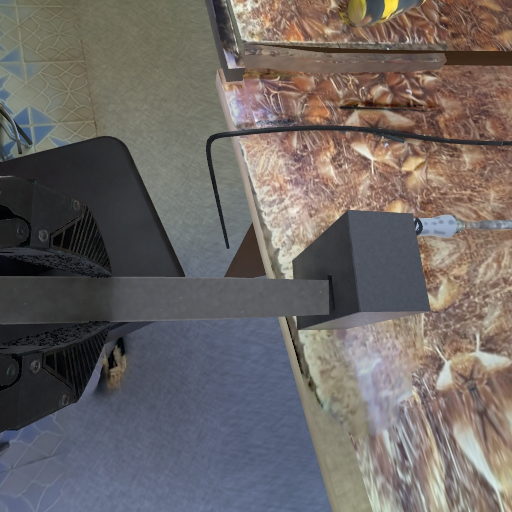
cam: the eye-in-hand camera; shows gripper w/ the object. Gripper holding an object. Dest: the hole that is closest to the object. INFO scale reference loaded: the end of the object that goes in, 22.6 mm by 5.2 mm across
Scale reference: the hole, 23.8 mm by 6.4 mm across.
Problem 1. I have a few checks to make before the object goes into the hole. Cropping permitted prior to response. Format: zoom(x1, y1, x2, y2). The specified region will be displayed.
zoom(160, 200, 340, 380)
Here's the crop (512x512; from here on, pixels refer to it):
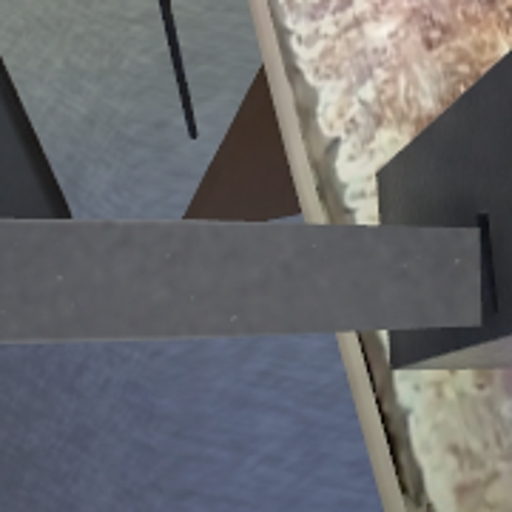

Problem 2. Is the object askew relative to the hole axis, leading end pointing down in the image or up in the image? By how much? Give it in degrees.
0°

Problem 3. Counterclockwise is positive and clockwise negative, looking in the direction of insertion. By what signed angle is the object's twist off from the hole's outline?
-12°

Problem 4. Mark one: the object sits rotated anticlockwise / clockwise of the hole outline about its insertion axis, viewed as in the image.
clockwise
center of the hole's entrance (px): [486, 261]
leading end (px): [475, 276]
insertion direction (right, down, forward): [0.98, 0.02, 0.21]
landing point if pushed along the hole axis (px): [488, 276]
